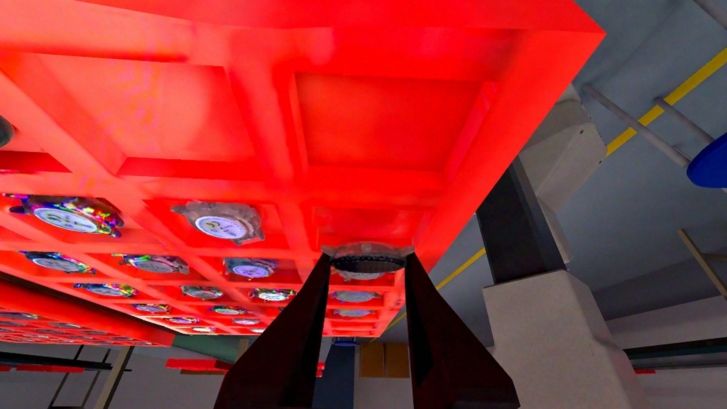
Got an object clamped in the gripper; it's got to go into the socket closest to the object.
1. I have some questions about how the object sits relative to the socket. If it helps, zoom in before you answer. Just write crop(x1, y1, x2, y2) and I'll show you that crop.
crop(290, 100, 530, 340)
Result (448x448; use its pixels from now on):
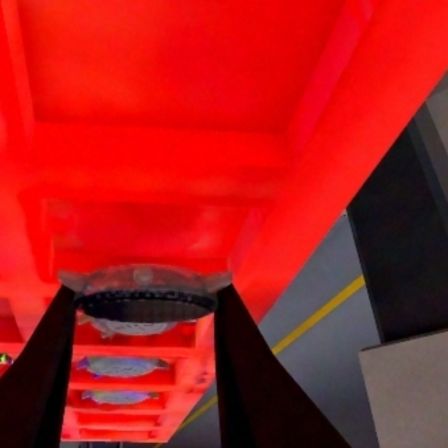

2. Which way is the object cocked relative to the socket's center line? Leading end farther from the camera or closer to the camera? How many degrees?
Closer, 10°

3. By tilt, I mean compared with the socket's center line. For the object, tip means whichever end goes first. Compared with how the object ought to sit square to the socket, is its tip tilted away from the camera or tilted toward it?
Toward it

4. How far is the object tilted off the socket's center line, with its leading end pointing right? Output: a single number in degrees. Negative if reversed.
0

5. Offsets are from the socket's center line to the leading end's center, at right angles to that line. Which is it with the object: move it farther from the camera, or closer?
Move it farther from the camera, 6.2 mm.

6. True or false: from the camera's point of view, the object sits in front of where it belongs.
True

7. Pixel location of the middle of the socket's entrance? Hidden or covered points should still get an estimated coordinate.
(147, 248)

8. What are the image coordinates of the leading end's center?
(145, 276)

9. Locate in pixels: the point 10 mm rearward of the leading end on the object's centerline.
(145, 309)

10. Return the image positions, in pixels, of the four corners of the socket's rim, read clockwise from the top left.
(34, 197), (272, 207), (231, 285), (50, 279)

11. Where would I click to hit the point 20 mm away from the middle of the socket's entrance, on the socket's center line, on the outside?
(147, 305)

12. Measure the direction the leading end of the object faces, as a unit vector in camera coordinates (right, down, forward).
[0.02, -0.92, 0.40]

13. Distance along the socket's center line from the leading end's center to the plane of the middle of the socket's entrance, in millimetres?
13.0 mm

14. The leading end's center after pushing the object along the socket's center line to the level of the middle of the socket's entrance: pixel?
(145, 238)
